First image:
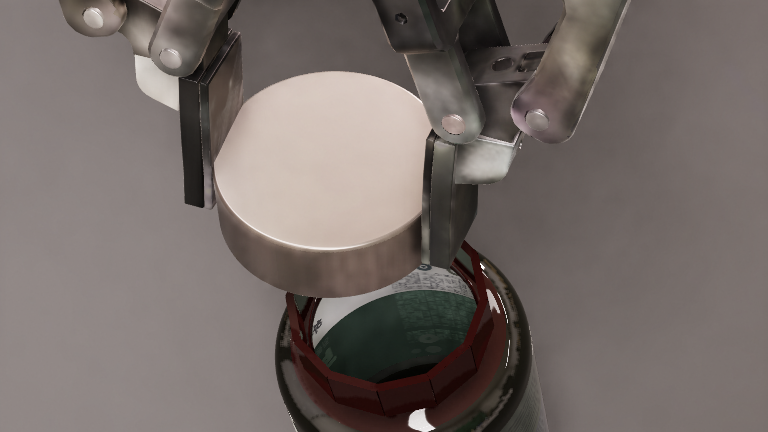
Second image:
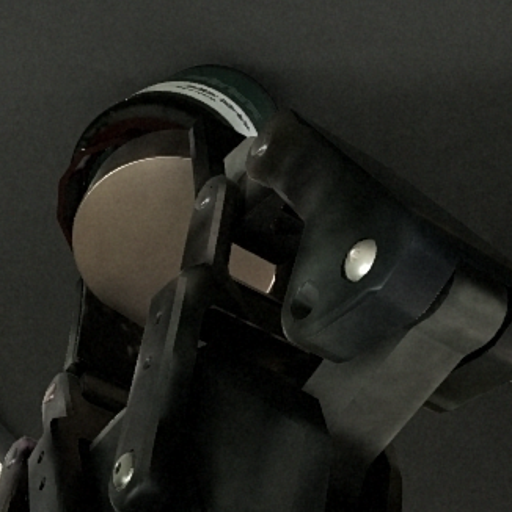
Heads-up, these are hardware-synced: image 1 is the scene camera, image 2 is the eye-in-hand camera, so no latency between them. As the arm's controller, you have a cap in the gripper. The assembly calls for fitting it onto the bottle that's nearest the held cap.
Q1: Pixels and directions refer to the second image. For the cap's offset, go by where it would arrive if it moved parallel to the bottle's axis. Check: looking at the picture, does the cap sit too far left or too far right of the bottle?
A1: Too far right

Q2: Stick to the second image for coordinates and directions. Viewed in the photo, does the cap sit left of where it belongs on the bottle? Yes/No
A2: No

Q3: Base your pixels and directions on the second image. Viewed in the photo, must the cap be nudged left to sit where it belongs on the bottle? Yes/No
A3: Yes

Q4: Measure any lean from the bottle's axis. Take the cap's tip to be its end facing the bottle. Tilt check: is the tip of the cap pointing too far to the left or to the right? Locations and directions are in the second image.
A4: left

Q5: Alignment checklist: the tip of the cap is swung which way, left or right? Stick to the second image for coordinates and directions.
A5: left

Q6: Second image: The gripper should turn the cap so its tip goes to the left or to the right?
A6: So the tip goes to the right.

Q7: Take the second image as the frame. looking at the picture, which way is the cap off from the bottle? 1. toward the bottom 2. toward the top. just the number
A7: 2

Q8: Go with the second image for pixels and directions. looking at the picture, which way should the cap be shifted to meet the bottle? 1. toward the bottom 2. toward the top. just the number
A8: 1

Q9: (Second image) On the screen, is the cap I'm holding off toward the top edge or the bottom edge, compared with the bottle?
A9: top

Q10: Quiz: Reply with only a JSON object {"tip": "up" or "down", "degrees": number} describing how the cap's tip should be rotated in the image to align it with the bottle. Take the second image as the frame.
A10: {"tip": "down", "degrees": 9}

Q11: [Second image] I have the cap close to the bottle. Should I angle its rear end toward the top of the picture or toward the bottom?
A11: Top
